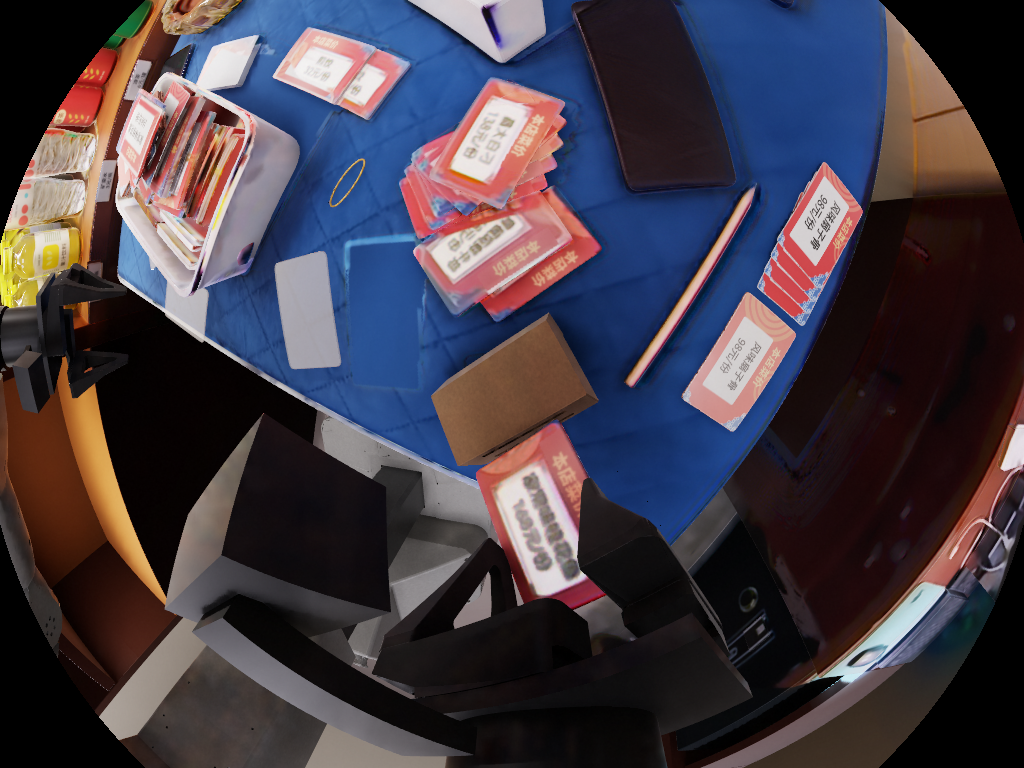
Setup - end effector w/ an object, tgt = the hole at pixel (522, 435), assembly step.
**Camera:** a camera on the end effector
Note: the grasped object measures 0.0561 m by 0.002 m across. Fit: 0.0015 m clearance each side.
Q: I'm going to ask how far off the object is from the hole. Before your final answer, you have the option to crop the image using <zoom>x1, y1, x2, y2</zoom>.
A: <zoom>310, 290, 640, 620</zoom>
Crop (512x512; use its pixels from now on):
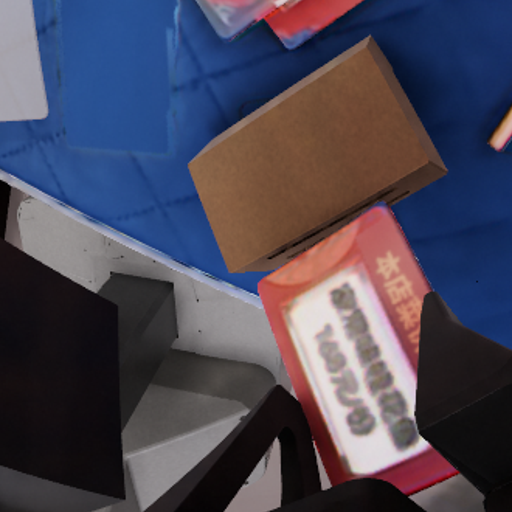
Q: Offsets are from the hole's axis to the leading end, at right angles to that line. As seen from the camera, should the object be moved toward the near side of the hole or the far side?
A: far
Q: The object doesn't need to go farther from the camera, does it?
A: Yes, it does.
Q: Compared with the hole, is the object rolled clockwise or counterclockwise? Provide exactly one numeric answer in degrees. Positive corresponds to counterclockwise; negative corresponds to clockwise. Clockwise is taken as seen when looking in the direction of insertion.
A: -0.2
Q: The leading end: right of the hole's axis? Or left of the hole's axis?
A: Left
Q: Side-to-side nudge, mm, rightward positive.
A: 6.8 mm
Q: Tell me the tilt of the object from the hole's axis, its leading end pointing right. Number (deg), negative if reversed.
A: 0.7
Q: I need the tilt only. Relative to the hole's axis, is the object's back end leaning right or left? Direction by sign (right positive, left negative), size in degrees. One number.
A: -0.7
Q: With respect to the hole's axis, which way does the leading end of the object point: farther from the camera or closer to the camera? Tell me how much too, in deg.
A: Farther, 16.5°
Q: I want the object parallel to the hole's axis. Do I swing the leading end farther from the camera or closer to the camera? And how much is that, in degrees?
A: Closer, 16.5°
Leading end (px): [317, 243]
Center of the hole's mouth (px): [330, 225]
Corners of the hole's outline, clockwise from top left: [265, 259], [395, 186], [399, 188], [271, 258]
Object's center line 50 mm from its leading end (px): [375, 375]
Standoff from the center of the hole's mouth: 8.1 mm
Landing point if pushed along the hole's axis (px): [308, 222]
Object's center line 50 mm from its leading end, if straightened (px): [379, 377]
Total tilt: 16.5°
